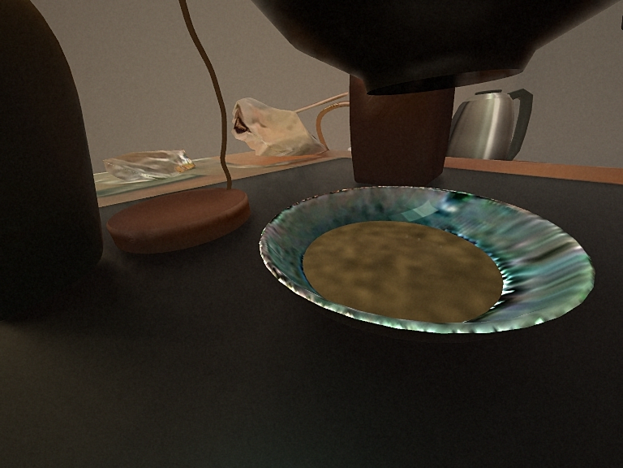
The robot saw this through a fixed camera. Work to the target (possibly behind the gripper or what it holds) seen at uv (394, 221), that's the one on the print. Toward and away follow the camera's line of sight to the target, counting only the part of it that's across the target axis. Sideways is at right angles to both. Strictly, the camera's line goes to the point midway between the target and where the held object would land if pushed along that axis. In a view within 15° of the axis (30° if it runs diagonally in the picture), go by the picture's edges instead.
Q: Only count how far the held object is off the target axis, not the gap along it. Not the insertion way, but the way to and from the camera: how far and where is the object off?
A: 7.1 mm too close to the camera
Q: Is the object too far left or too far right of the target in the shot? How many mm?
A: Right, 6.4 mm
